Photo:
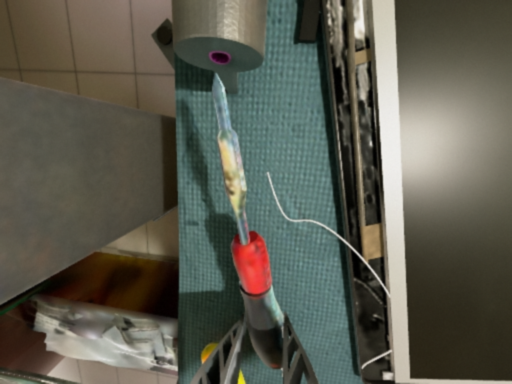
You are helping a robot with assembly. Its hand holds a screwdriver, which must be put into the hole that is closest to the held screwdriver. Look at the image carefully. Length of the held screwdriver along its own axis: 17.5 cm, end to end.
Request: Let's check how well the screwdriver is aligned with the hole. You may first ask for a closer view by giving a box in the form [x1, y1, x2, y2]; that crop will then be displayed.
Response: [180, 40, 300, 160]
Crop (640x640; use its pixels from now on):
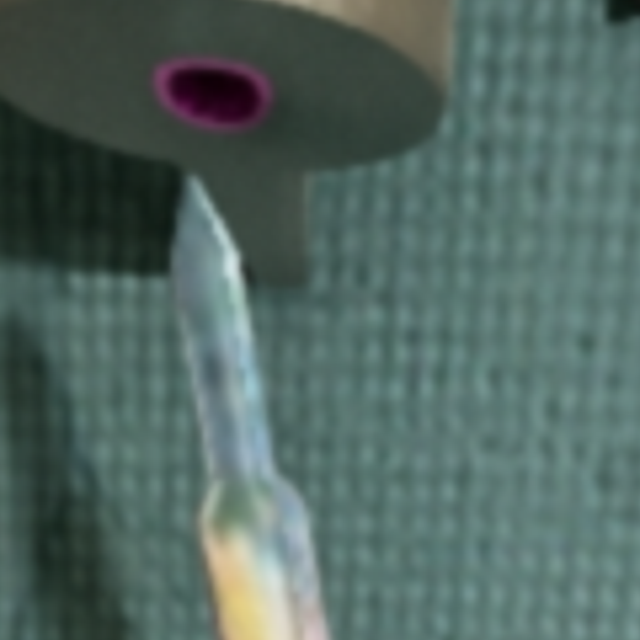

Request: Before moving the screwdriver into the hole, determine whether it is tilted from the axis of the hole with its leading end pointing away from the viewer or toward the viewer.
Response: Toward

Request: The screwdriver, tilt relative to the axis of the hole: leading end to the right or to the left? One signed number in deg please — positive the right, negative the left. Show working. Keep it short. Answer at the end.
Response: Leading end at (187, 177)
20 mm back along its center line: (258, 477)
If it were straight, that would be at (185, 483)
The difference has a component of 74.0 px to the right
At about 13.77 px/mm, that's 74.0 / 13.77 = 5.4 mm
Its rear end leans asin(5.4 / 20) = 16° that way, so its leading end points to the left
Final answer: -16

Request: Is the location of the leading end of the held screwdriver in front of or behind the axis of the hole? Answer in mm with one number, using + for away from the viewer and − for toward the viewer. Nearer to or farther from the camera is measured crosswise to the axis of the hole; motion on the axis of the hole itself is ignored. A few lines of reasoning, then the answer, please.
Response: Leading end at (187, 177), hole at (215, 97)
Gap along the axis ≈ 4.4 mm
Pushed straight in, it lands at (188, 105)
Its miss has a component of 11.7 px away from the viewer
Scale that way ≈ 5.63 px/mm
Offset = 11.7 / 5.63 = 2.1 mm
Final answer: 2.1
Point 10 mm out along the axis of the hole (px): (213, 263)
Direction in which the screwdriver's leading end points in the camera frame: [-0.19, -0.91, -0.37]
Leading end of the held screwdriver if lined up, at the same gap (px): (214, 171)
